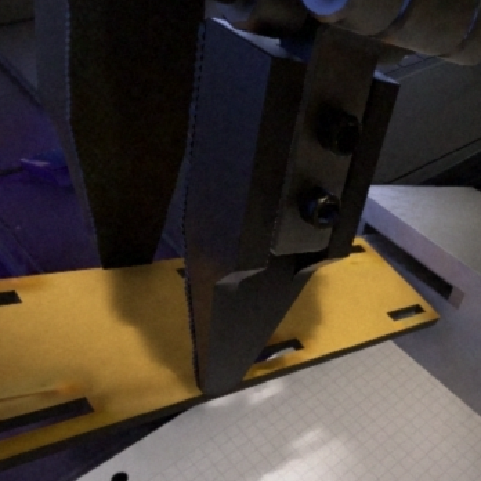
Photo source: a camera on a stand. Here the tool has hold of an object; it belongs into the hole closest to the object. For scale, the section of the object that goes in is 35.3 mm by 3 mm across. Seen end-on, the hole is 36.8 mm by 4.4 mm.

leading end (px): (397, 279)
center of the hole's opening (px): (405, 259)
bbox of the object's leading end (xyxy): [358, 236, 440, 324]
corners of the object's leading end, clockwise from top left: (361, 236), (440, 316), (436, 324), (358, 244)
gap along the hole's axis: 3 mm
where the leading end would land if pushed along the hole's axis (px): (405, 278)
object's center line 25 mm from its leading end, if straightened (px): (330, 291)

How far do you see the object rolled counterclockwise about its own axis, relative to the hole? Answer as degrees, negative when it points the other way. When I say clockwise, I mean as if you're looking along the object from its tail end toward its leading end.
-9

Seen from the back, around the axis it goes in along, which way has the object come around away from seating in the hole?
Clockwise

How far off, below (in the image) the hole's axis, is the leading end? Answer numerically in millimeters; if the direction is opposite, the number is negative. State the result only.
5

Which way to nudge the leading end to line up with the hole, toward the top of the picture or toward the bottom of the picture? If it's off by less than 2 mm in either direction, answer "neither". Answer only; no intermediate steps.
up

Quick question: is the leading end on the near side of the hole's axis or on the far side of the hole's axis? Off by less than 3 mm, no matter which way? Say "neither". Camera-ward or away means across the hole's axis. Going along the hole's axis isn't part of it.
neither

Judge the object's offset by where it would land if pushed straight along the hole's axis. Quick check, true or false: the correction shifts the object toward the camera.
True

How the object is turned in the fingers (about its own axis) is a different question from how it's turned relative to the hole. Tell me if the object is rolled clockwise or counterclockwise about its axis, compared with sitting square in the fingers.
clockwise

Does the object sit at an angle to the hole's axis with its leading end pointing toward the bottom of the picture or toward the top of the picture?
up
